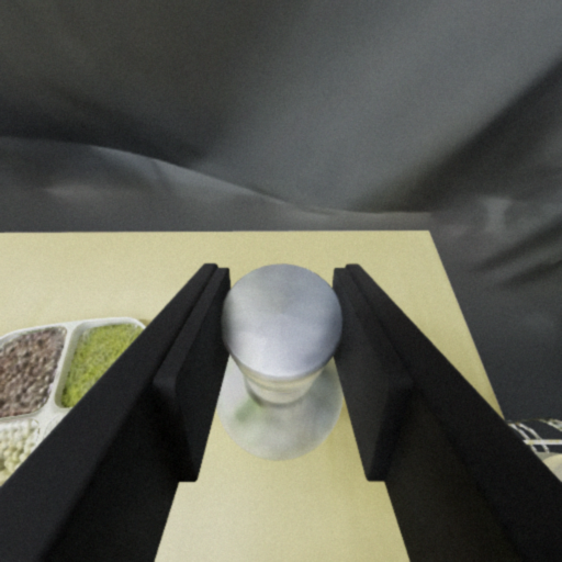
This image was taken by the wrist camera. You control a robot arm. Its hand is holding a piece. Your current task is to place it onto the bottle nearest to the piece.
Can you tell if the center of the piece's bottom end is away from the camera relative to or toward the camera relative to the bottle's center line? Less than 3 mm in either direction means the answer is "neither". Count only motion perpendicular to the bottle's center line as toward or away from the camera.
neither
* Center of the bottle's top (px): (281, 347)
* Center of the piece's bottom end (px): (281, 341)
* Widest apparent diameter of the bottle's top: 86 px
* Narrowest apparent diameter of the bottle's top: 84 px
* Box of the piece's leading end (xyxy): [233, 298, 329, 393]
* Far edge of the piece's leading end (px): (283, 298)
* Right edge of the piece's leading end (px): (329, 345)
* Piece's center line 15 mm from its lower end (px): (281, 324)
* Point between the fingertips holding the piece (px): (281, 302)
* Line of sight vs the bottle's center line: 17.4°
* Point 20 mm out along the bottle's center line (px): (283, 323)
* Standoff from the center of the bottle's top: 0.0045 m
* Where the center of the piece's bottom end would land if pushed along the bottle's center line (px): (280, 346)
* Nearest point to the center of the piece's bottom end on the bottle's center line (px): (281, 343)
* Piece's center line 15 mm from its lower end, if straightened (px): (282, 322)
